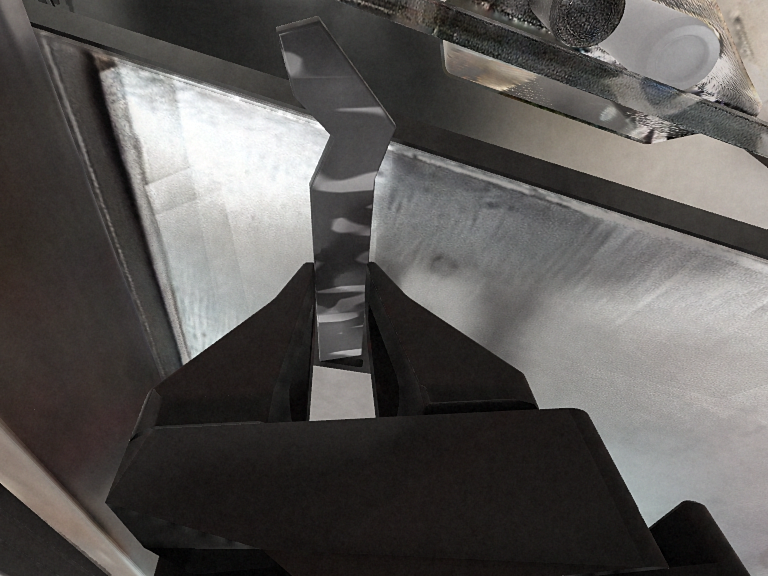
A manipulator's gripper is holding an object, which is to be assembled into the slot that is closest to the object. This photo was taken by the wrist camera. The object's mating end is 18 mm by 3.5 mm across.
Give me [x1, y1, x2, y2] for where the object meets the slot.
[250, 230, 420, 400]
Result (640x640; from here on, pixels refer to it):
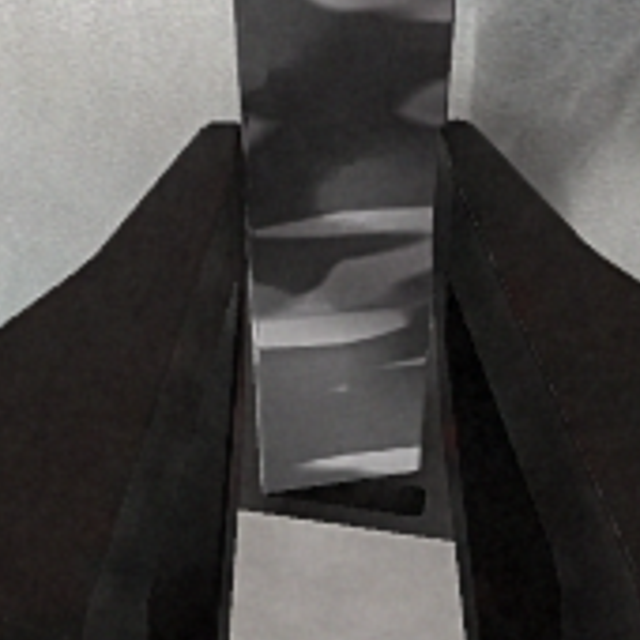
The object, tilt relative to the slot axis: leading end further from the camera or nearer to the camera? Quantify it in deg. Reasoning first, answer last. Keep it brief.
If it were straight, the object would be seen about 38° from end-on
It's seen about 29° from end-on
Its back end leans 38 - 29 = 9° nearer to the camera, so its leading end points further from the camera
Answer: further, 9 degrees
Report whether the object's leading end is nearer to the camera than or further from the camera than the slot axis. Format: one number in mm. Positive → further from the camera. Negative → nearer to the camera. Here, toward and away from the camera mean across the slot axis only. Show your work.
Leading end at (340, 470), slot at (343, 491)
Gap along the axis ≈ 1.5 mm
Pushed straight in, it lands at (340, 479)
Its miss has a component of 11.7 px further from the camera
Scale that way ≈ 6.99 px/mm
Offset = 11.7 / 6.99 = 1.7 mm
Answer: 1.7
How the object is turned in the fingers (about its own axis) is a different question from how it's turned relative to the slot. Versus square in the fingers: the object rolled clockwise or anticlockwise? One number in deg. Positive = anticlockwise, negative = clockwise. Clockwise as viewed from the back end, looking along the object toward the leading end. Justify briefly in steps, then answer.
Across its leading end, its midline runs from (261, 482) to (418, 459)
Square in the fingers, that would run from (261, 473) to (419, 468)
So it's rolled about 7° anticlockwise
Answer: 7
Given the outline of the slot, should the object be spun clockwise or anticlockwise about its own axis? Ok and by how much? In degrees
clockwise, 20 degrees
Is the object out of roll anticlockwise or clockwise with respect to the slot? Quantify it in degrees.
anticlockwise, 20 degrees
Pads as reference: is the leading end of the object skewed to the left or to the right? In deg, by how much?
0 degrees
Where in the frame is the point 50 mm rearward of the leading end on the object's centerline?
(343, 193)
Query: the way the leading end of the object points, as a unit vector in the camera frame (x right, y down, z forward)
[-0.09, 0.62, 0.78]
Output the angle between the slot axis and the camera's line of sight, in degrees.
38 degrees
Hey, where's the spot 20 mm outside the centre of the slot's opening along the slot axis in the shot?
(346, 373)
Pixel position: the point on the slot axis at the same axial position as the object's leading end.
(343, 482)
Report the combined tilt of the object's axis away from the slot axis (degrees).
9 degrees
